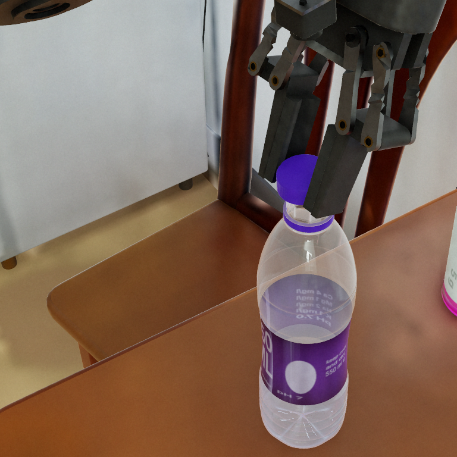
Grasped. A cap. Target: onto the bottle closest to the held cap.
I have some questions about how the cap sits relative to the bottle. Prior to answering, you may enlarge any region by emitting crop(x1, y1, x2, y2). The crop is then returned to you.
crop(250, 130, 360, 240)
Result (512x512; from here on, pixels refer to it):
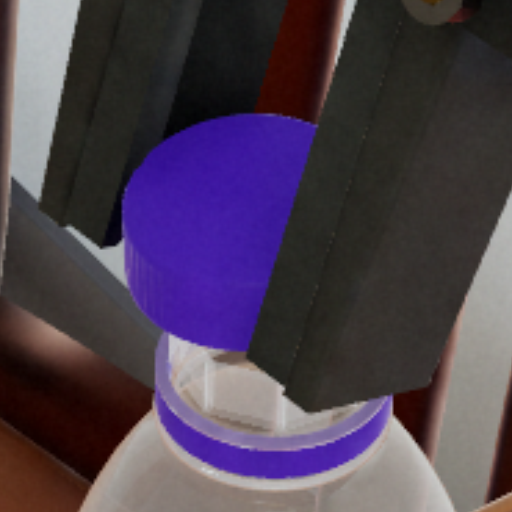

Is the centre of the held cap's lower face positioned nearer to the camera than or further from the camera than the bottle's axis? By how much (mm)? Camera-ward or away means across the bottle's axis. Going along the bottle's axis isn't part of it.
further, 0.7 mm

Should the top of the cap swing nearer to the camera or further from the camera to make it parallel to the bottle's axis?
further

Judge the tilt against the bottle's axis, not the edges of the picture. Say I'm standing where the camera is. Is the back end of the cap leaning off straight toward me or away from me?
Toward

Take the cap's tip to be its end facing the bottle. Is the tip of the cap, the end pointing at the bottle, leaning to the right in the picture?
Yes

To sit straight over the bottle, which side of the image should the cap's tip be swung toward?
Left
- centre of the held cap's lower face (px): (252, 261)
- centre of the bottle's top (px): (275, 313)
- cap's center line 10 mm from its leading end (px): (247, 205)
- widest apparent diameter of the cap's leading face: 255 px
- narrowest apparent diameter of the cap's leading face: 177 px
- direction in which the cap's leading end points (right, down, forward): [0.13, 0.68, 0.72]
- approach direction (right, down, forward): [0.04, 0.72, 0.69]

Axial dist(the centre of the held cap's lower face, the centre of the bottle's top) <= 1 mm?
no
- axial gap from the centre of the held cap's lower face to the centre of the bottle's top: 8.2 mm
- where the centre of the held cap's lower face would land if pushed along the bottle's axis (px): (251, 308)
